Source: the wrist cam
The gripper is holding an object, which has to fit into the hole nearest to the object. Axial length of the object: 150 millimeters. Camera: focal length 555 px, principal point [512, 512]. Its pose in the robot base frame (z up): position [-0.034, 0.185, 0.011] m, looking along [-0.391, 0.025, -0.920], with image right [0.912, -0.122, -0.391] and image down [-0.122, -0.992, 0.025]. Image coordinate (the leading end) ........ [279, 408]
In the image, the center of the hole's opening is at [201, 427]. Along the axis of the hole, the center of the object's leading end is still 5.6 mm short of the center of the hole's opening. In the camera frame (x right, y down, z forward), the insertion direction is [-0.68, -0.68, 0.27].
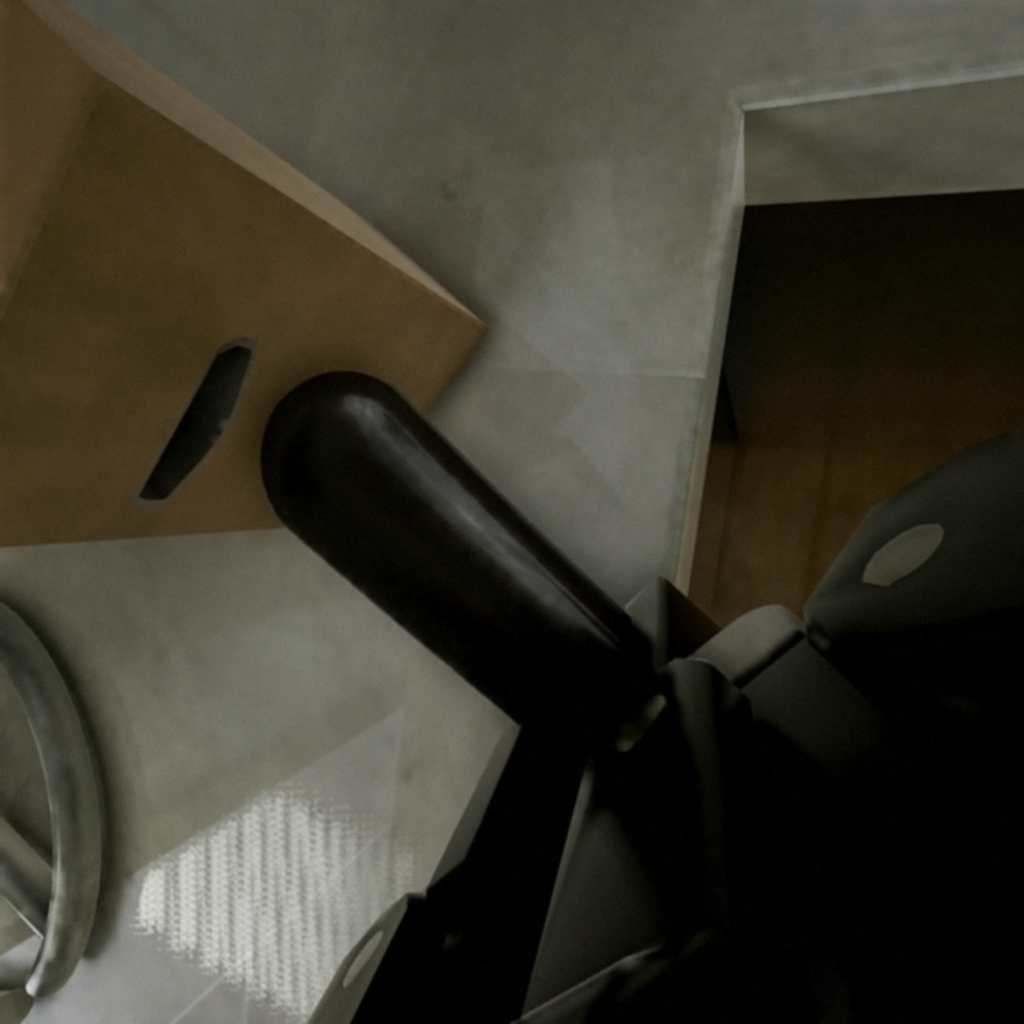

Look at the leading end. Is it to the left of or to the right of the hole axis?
right
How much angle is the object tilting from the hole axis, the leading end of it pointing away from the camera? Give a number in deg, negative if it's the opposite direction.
-15
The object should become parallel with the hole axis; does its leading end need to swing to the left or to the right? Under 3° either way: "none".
right
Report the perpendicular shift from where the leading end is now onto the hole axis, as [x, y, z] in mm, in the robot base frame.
[-6.5, -5.5, 3.8]
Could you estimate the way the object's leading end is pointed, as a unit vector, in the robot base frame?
[-0.61, 0.73, 0.30]
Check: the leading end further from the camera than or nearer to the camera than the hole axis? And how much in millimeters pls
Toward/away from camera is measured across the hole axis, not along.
nearer, 1.3 mm
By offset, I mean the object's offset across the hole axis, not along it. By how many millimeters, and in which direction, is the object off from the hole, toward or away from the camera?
1.3 mm toward the camera
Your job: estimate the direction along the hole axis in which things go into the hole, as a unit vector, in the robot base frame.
[-0.65, 0.76, 0.00]
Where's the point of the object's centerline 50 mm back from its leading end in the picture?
[565, 648]
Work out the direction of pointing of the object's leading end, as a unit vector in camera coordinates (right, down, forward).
[-0.77, -0.64, -0.01]
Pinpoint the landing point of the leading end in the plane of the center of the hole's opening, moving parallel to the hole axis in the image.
[255, 382]
